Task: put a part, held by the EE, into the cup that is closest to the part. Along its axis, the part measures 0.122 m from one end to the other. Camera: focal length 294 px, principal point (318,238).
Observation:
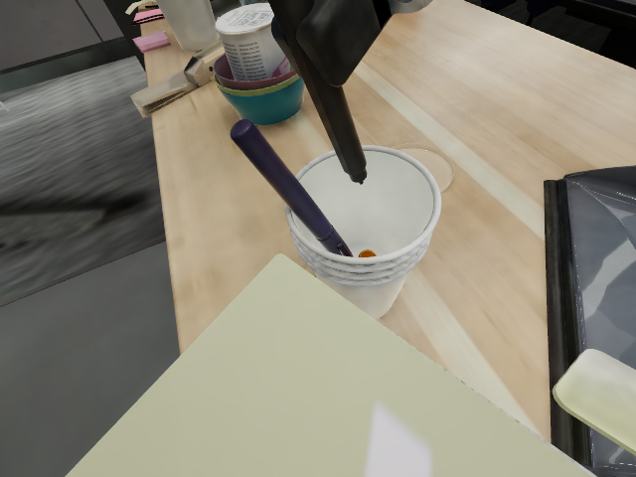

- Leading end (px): (361,183)
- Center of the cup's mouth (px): (360,195)
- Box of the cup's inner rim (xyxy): [290, 148, 434, 256]
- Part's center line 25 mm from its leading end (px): (349,150)
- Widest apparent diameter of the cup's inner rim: 144 px
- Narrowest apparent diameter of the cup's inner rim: 108 px
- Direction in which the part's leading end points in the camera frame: [0.34, 0.41, 0.85]
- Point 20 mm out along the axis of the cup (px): (360,164)
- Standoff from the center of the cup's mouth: 5 mm
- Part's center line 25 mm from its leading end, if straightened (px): (361,142)
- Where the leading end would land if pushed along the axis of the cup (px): (361,189)

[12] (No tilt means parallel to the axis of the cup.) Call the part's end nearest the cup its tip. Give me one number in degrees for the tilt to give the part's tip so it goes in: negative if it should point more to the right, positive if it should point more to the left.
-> +12°

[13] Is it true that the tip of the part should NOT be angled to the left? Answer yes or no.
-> no

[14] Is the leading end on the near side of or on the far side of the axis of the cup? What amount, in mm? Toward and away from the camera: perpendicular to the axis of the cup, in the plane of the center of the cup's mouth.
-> 4 mm to the far side

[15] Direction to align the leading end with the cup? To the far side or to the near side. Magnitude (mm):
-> 4 mm to the near side

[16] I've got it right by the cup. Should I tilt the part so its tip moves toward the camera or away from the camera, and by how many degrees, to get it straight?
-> Tip toward the camera, 10°

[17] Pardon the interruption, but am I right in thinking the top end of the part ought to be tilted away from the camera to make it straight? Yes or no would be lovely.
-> Yes
